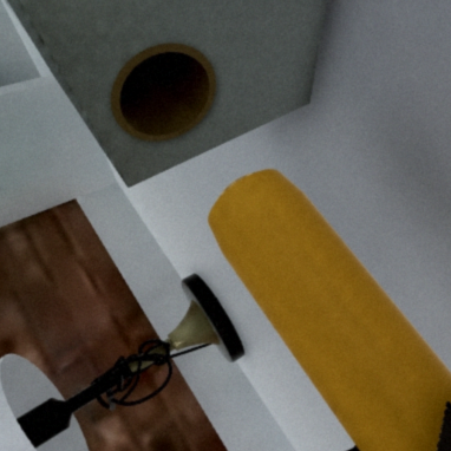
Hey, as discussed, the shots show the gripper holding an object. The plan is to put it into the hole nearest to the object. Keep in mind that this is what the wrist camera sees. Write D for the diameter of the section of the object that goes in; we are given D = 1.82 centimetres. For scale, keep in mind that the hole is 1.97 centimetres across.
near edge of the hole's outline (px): [140, 62]
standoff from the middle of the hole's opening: 30 mm
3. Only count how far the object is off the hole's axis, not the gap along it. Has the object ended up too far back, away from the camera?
No
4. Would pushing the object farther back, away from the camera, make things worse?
No
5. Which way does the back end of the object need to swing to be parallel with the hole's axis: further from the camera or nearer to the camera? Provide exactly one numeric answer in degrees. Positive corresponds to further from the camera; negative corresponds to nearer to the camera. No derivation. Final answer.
-3
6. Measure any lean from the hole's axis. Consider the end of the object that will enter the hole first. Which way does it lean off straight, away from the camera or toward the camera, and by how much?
Toward the camera, 3°
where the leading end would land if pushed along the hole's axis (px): [159, 87]
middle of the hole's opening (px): [167, 97]
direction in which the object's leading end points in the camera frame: [-0.60, -0.78, 0.19]
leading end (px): [240, 192]
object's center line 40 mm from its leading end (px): [380, 377]
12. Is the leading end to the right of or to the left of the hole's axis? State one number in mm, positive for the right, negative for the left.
0
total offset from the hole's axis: 3 mm
